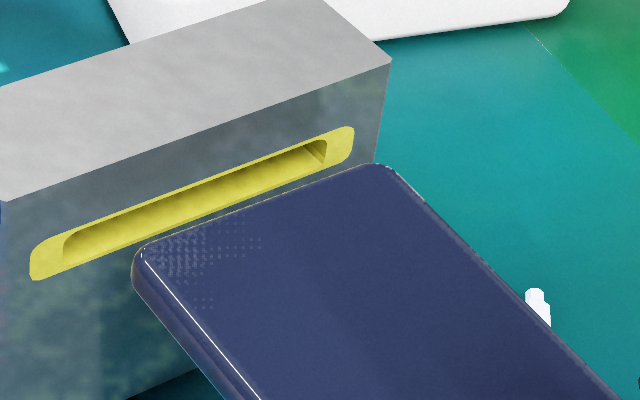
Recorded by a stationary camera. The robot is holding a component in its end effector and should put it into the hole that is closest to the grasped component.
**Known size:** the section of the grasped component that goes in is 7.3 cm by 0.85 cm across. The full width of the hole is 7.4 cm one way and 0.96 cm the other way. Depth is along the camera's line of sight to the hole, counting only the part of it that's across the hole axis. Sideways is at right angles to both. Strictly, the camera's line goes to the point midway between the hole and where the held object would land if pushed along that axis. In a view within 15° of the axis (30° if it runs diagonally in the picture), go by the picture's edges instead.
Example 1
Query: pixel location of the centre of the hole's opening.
(200, 199)

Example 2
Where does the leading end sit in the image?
(255, 211)

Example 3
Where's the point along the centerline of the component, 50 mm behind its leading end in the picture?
(384, 354)

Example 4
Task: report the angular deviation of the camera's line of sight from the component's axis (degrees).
56°

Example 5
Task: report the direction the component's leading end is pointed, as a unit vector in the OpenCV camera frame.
[-0.58, -0.61, 0.54]

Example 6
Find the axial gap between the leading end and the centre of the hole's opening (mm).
11.6 mm

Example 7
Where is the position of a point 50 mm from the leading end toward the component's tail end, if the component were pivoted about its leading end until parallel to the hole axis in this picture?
(390, 344)

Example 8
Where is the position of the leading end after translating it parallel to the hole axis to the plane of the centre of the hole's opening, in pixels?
(226, 182)

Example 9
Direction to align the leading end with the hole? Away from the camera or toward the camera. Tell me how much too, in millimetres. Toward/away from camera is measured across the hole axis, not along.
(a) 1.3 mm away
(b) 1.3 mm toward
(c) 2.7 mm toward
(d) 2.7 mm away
c

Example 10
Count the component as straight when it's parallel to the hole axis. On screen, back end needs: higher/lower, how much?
Higher, 3°
